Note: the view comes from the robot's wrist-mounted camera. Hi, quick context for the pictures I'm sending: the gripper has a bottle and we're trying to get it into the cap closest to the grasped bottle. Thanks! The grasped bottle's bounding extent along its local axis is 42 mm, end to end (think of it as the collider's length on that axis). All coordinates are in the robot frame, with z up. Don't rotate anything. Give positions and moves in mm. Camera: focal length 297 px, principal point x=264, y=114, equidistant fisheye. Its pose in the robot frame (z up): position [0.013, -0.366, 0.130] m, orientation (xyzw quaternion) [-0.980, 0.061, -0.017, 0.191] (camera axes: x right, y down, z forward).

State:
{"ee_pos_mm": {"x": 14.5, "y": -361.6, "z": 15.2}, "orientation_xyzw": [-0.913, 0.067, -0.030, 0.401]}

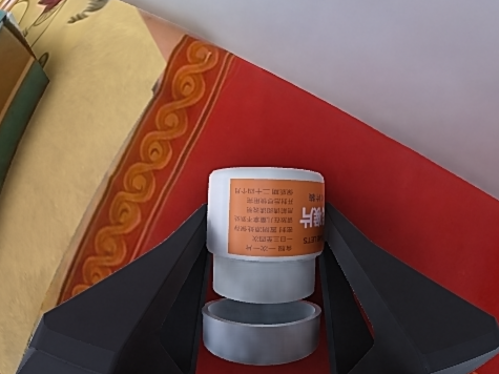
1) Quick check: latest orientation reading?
[-0.913, 0.067, -0.030, 0.401]

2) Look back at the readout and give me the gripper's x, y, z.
{"x": 14.5, "y": -361.6, "z": 15.2}
